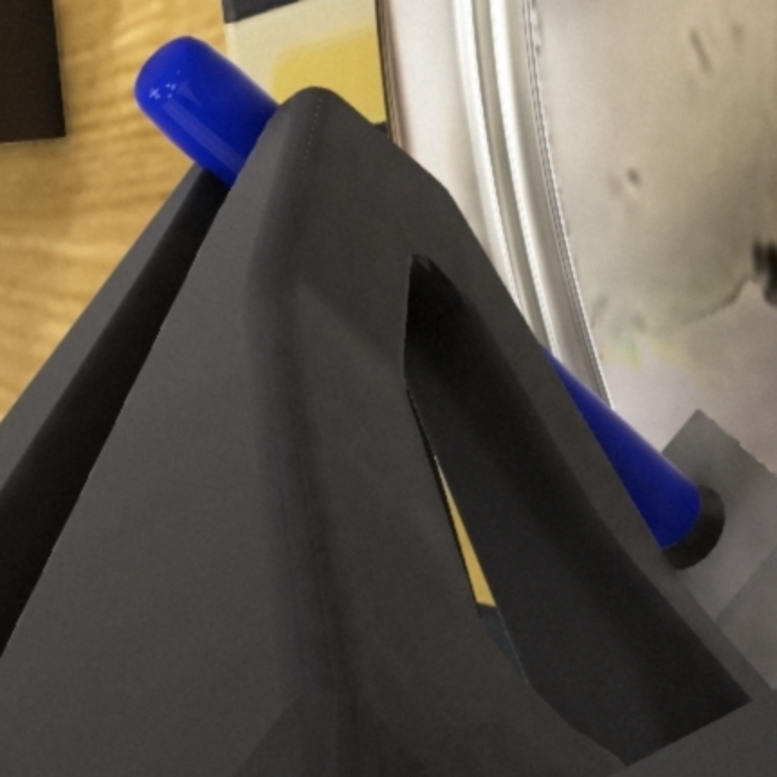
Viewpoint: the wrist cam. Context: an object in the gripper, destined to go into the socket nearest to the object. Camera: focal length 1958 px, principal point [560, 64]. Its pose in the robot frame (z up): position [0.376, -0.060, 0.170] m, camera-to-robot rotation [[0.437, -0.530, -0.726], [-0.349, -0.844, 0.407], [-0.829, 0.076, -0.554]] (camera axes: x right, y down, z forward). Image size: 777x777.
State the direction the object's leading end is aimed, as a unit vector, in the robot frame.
[-0.44, -0.53, -0.73]
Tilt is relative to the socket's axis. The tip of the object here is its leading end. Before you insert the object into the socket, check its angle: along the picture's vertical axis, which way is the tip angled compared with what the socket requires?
Down
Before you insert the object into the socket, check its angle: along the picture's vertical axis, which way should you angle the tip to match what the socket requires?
Up
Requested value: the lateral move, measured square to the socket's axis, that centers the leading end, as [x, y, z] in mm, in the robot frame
[0.3, -0.2, 0.0]
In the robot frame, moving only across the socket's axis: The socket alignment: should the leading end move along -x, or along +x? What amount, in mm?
+x, 0.3 mm
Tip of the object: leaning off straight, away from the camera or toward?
Toward
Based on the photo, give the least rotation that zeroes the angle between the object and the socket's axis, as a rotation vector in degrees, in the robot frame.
[4, 0, -3]
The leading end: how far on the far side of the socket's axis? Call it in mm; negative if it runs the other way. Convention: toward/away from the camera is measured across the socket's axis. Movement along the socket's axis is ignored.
0.3
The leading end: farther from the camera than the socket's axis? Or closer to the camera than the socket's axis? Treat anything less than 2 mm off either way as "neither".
neither
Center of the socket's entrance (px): [686, 527]
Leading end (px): [670, 515]
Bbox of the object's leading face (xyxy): [637, 480, 703, 551]
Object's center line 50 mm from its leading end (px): [225, 121]
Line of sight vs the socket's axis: 44°
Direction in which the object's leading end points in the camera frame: [0.60, 0.62, 0.51]
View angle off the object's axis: 48°
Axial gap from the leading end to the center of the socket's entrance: 1.8 mm
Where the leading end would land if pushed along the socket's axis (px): [683, 526]
